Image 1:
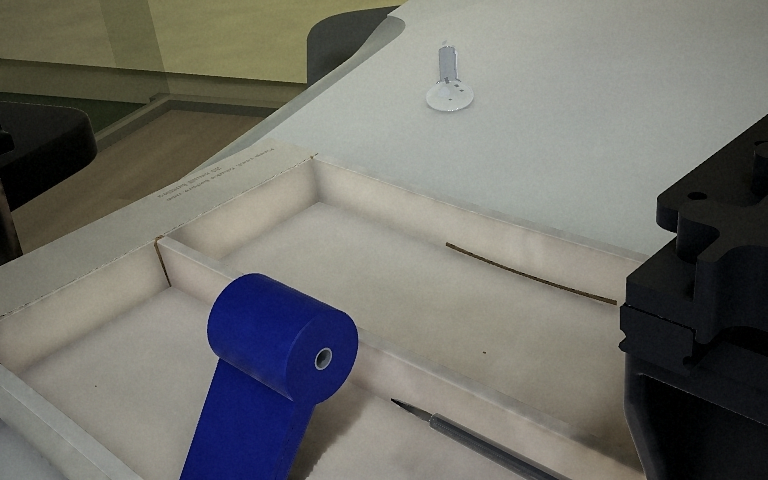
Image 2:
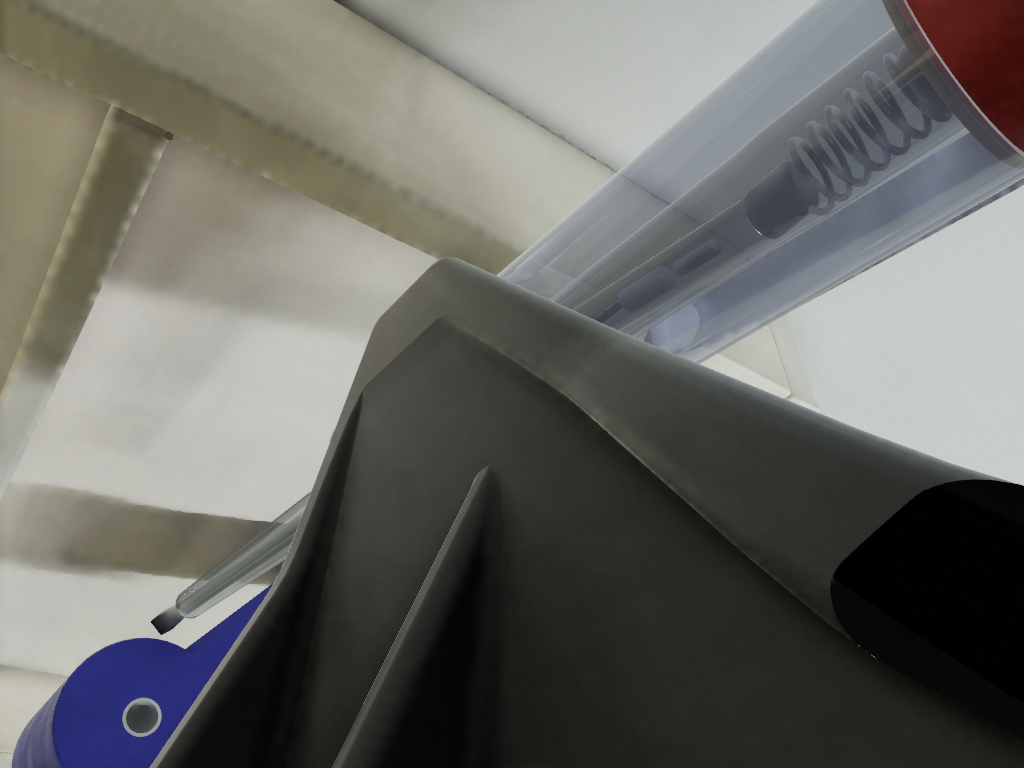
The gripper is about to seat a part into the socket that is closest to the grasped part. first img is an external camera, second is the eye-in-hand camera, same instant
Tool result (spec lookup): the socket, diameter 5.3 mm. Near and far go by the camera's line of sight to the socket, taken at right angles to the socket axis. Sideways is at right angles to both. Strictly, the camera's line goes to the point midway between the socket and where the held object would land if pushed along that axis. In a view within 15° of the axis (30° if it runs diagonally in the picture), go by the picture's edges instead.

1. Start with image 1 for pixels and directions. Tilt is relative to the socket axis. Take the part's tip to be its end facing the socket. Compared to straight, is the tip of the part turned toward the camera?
No
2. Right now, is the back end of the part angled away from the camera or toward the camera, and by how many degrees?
Toward the camera, 4 degrees
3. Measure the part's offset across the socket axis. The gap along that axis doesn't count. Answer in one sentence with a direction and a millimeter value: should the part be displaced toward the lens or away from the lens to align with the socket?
It should be displaced 10.0 mm toward the lens.
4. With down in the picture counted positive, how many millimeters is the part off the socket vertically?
0.8 mm
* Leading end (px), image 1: (394, 399)
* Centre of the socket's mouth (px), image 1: (323, 358)
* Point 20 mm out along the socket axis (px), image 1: (376, 387)
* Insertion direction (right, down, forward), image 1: [-0.73, -0.28, 0.62]
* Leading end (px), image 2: (157, 627)
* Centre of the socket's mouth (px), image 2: (142, 717)
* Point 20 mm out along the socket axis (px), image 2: (180, 686)
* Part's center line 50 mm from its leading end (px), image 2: (294, 529)
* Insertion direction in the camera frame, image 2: [-0.58, 0.49, 0.65]
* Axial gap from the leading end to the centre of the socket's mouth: 20.0 mm
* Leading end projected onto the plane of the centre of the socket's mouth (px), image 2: (121, 662)
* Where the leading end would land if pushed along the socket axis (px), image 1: (341, 371)
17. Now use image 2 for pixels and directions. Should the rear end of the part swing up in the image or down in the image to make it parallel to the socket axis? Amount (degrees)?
Up, 4°
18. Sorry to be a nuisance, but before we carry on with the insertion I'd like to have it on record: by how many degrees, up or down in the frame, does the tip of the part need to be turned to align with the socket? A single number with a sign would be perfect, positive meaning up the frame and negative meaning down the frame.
-4°
